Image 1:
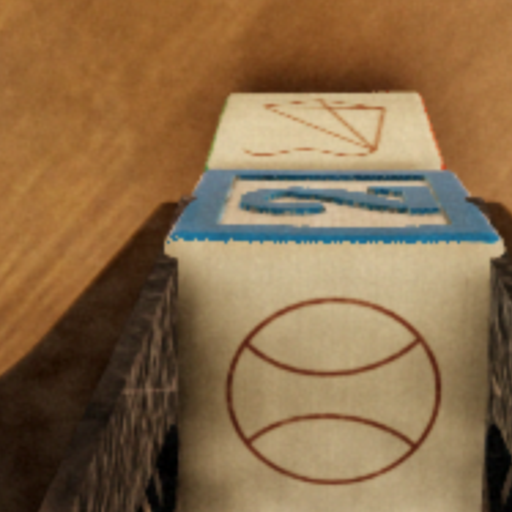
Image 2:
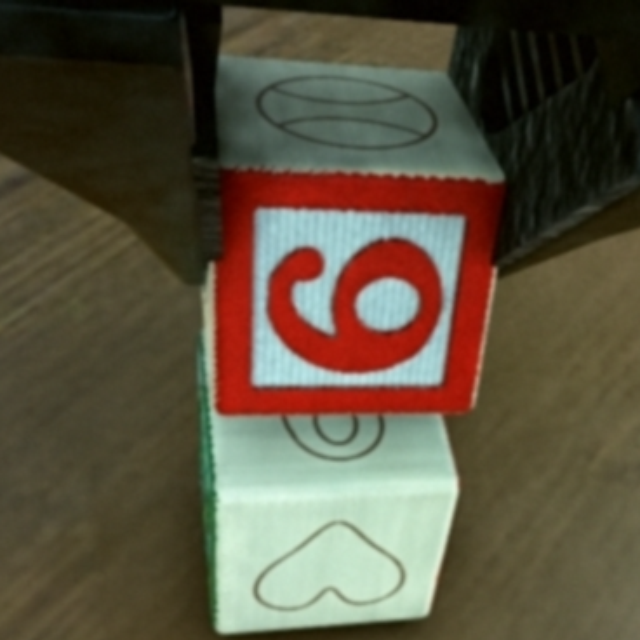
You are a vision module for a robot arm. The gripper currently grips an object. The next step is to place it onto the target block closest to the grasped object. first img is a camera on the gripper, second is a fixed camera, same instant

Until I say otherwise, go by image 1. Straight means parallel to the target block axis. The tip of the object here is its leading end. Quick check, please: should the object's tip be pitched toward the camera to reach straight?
Yes

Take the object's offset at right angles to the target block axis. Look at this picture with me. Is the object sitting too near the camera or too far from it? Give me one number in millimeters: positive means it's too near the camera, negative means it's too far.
+1.7 mm

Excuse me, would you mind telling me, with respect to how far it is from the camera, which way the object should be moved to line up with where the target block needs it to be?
Farther from the camera

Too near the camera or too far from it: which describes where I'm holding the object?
Too near the camera.
